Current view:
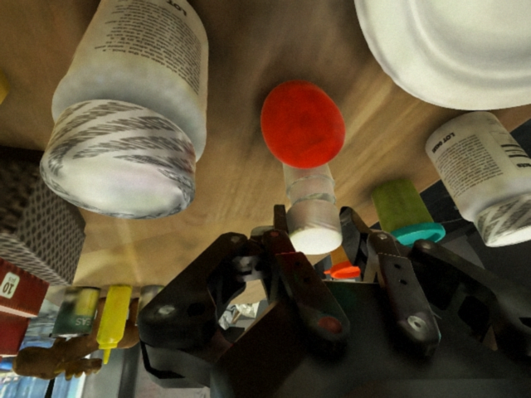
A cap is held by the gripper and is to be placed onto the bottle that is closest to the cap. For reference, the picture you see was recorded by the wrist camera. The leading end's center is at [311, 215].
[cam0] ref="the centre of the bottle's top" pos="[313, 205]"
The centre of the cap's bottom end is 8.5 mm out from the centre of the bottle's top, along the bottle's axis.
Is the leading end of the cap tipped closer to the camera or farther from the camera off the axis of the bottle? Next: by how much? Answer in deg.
Farther, 9 degrees
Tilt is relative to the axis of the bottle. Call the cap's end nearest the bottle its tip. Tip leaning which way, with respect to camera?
Away from the camera.
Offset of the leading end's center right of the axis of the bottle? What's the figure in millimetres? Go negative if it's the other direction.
-2.5
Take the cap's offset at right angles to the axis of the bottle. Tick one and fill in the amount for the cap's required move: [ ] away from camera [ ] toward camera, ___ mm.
Away from camera, 3.1 mm
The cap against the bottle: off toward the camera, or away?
toward the camera
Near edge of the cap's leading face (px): [308, 199]
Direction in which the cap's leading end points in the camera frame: [0.02, -0.78, 0.62]
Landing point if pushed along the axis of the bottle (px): [309, 203]
